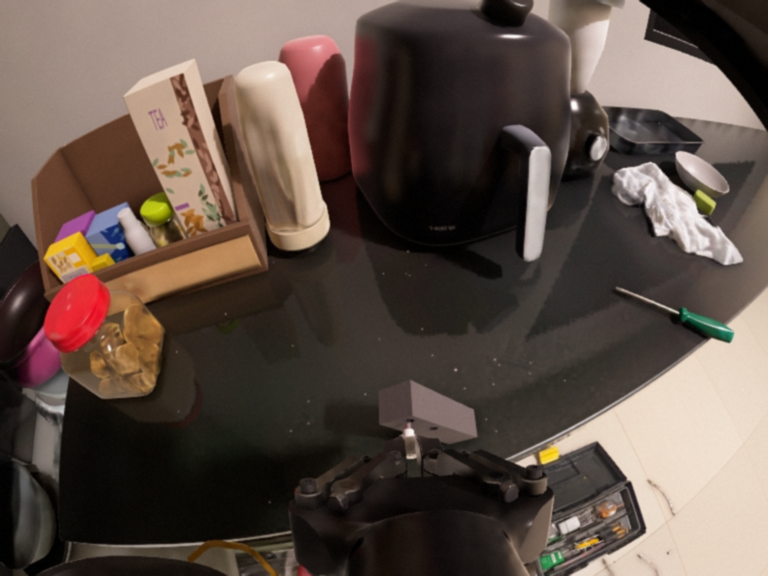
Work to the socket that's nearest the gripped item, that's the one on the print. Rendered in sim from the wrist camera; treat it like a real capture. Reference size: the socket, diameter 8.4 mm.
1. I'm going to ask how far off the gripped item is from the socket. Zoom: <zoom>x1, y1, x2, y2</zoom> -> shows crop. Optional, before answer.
<zoom>370, 390, 470, 490</zoom>
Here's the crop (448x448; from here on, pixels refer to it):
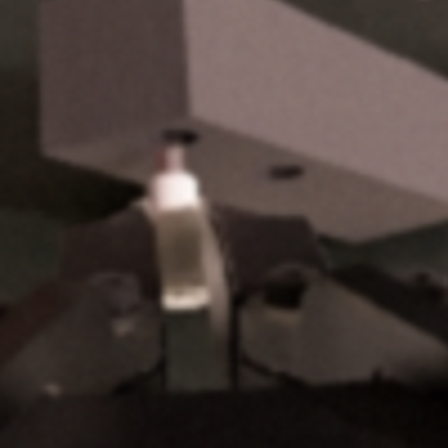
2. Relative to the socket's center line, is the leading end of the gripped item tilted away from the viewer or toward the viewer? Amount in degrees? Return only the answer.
Away, 7 deg
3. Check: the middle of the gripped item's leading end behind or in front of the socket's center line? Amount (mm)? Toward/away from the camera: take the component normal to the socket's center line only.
Unclear from this view: probably between 4.0 mm in front and 7.0 mm behind. A closer look or another angle would help.
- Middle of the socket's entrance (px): (171, 139)
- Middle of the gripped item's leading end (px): (169, 149)
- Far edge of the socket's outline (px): (171, 147)
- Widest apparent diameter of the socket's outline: 58 px
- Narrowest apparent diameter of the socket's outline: 16 px
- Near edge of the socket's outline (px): (170, 131)
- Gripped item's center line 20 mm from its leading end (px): (177, 275)
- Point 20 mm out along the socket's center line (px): (178, 269)
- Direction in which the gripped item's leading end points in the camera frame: [-0.02, -0.70, 0.72]
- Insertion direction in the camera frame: [-0.02, -0.78, 0.62]
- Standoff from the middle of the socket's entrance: 1.5 mm
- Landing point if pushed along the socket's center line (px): (169, 139)
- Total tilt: 7 deg
